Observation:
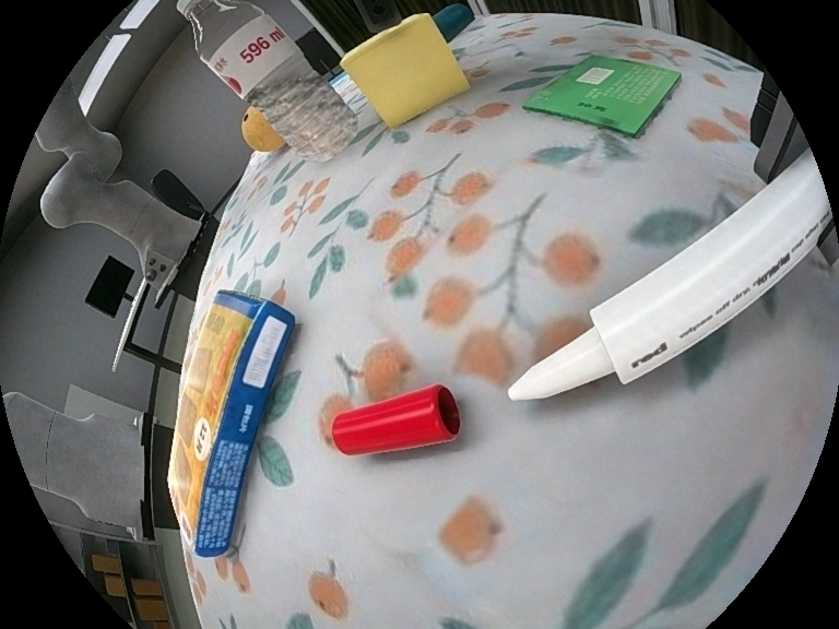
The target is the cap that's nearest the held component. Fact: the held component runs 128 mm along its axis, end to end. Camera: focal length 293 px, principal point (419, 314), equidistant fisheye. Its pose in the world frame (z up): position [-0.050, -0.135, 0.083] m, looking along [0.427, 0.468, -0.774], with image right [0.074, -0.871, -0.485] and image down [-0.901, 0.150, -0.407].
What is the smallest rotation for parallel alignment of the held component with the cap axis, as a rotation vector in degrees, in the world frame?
[15, 4, -2]

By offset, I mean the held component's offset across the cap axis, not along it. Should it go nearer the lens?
No

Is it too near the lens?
Yes

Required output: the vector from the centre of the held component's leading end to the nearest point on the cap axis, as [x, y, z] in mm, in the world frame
[1.2, 0.3, -2.8]
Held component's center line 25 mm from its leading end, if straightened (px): (605, 359)
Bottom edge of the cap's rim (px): (455, 434)
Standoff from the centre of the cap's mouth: 17.9 mm
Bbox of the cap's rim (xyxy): [437, 387, 459, 434]
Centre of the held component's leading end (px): (510, 394)
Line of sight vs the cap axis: 69°
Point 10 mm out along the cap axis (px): (483, 401)
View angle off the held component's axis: 66°
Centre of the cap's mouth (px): (449, 410)

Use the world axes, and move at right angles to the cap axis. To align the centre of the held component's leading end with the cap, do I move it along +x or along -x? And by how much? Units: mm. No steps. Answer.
1.2 mm +x
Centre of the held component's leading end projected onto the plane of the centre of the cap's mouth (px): (445, 413)

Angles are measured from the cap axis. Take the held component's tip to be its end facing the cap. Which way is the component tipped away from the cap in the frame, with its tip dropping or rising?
dropping

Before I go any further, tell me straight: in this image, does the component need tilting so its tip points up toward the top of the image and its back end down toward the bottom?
Yes

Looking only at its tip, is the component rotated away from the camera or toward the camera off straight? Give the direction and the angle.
Away from the camera, 15°

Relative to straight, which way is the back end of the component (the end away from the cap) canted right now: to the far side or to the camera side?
Camera side
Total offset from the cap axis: 3.1 mm
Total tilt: 16°
